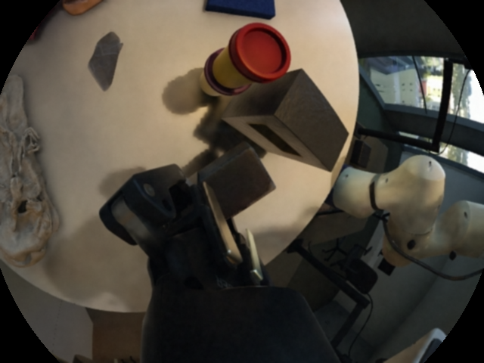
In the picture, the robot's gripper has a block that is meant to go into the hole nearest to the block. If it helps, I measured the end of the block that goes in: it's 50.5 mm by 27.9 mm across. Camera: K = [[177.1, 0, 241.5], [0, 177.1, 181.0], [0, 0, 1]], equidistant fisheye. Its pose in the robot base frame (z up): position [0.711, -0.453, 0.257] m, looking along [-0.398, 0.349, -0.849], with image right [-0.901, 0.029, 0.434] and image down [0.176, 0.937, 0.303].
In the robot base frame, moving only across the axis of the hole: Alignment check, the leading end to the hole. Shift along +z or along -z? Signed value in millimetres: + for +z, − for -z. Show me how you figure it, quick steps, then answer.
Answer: Move right ≈ 0.0 mm, along [-0.67, 0.48, 0.56]
Move farther from the camera ≈ -0.1 mm, along [-0.46, 0.33, -0.83]
z: 0.0 × 0.56 + -0.1 × -0.83 = 0.1 mm
Final answer: 0.1
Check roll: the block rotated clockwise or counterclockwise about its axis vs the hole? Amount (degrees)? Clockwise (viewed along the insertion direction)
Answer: counterclockwise, 7°
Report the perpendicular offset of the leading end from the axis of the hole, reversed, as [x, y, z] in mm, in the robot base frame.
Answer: [0.0, 0.0, 0.1]
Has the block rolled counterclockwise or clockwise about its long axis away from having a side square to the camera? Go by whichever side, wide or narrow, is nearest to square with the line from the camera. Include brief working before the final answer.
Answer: Across its leading end, its midline runs from (248, 142) to (272, 182)
Square to the camera, that would run from (246, 142) to (275, 185)
So it's rolled about 25° clockwise
Final answer: clockwise
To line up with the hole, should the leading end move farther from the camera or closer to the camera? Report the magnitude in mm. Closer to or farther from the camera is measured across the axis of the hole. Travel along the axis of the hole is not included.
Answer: Unclear from this view: somewhere between 9.0 mm closer and 8.0 mm farther. A closer look or another angle would help.
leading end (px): (261, 163)
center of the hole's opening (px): (275, 139)
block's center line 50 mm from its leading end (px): (218, 192)
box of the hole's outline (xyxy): [247, 123, 302, 156]
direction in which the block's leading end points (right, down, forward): [0.83, -0.55, -0.05]
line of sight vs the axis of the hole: 76°
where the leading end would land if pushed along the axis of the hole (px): (275, 139)
